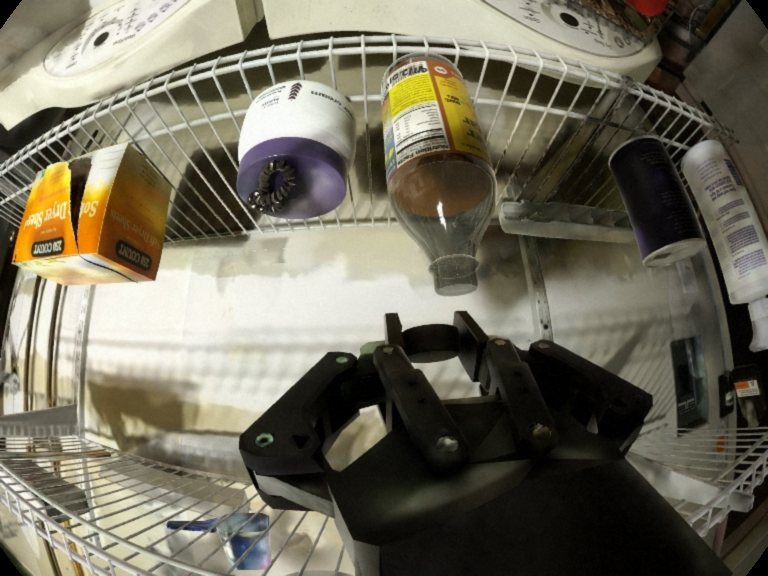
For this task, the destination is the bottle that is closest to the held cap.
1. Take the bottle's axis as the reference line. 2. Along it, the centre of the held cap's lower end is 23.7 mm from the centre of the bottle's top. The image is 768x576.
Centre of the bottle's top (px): (456, 290)
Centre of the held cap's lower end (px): (429, 333)
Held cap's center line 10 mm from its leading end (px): (431, 352)
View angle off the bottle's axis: 73°
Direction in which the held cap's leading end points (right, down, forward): [-0.05, -0.90, 0.43]
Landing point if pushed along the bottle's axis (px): (426, 288)
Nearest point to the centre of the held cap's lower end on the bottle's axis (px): (460, 333)
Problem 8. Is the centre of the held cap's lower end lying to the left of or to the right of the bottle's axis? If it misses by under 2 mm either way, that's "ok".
Left
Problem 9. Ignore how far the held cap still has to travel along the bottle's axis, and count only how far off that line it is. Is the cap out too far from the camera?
No
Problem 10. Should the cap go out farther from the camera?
Yes
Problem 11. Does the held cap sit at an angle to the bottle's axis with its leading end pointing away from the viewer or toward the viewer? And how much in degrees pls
Away, 7°
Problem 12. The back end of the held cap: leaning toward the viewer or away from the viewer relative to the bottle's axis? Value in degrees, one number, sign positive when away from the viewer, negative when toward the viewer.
-7
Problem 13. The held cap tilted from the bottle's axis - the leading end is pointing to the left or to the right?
Left
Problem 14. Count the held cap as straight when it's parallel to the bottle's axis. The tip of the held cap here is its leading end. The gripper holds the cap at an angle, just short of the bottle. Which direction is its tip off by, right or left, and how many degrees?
Left, 2 degrees
